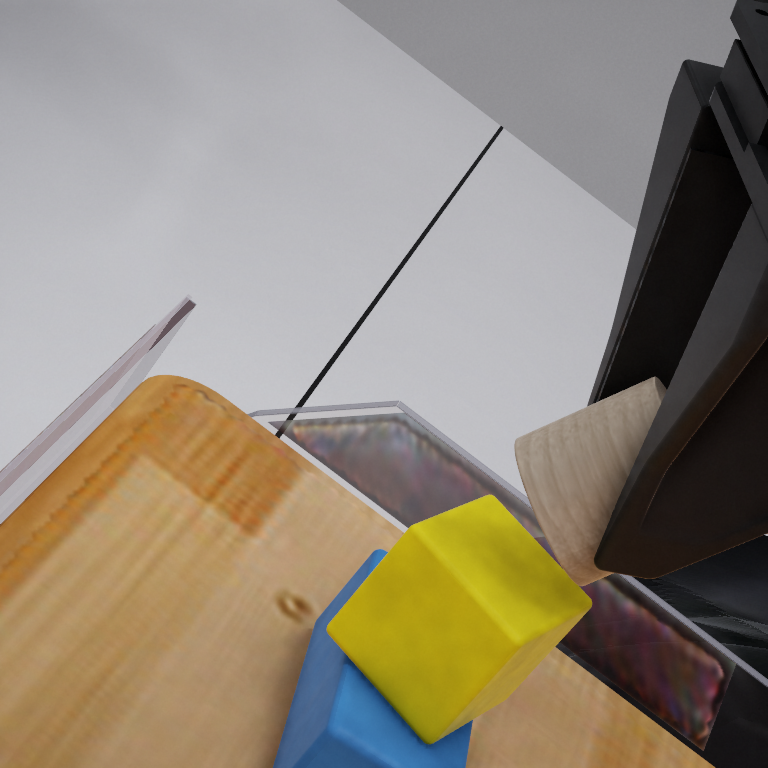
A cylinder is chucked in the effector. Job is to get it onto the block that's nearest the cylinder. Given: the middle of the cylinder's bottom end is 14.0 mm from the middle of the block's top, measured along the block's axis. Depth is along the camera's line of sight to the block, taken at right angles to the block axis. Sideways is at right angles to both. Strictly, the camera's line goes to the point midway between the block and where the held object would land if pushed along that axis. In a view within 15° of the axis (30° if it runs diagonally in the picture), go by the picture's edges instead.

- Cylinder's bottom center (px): (548, 512)
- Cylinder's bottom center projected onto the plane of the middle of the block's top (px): (506, 560)
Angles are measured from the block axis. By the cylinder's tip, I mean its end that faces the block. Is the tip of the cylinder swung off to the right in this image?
No.
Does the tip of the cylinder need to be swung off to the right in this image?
Yes.
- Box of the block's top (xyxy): [410, 490, 598, 644]
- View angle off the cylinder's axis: 80°
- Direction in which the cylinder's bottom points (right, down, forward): [-0.89, 0.41, 0.22]
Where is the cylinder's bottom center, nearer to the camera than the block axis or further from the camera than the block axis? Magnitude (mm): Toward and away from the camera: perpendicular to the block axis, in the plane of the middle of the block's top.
Further, 1 mm
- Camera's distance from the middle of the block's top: 37.8 cm
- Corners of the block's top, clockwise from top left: (410, 522), (492, 490), (598, 602), (522, 644)
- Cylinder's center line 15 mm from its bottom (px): (621, 480)
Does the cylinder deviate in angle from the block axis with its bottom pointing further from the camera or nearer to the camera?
Nearer
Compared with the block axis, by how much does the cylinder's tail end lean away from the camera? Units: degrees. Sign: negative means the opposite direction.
16
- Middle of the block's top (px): (506, 563)
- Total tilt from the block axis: 29°
